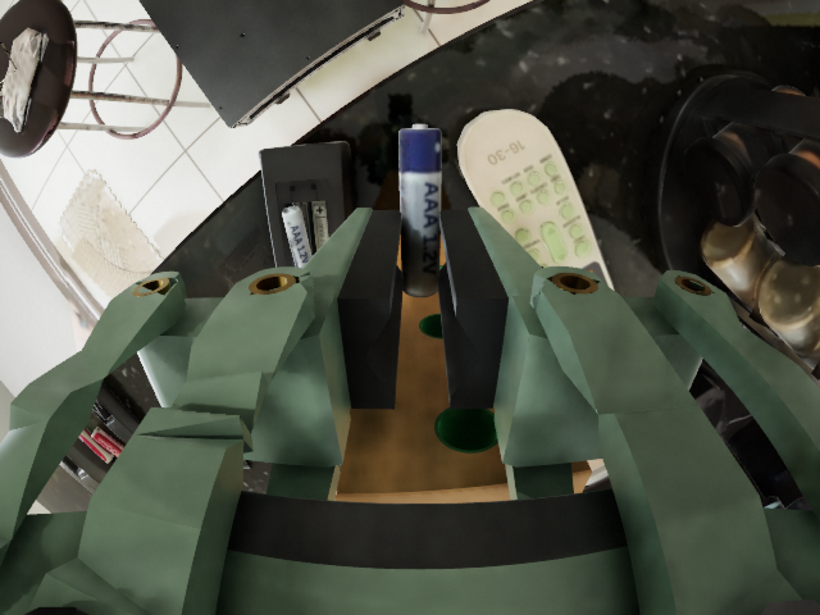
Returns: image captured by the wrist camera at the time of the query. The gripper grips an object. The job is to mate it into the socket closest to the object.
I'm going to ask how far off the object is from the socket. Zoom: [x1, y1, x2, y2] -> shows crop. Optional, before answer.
[250, 150, 530, 430]
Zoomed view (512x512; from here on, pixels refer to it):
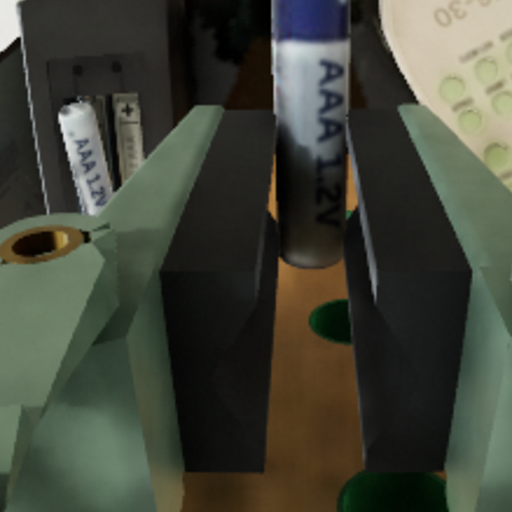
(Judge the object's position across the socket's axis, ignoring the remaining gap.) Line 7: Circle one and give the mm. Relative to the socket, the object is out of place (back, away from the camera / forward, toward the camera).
Forward, toward the camera, 2.6 mm
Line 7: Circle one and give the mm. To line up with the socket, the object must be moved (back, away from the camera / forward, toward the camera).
Back, away from the camera, 2.6 mm
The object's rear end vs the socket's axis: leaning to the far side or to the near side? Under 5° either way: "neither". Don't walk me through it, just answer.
neither
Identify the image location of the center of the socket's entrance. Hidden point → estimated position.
(353, 320)
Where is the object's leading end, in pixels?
(311, 257)
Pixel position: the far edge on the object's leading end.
(312, 242)
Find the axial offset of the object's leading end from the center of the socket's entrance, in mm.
12.6
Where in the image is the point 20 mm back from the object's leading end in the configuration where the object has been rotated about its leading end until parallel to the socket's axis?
(312, 129)
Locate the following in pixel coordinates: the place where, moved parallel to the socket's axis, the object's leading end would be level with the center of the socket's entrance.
(311, 328)
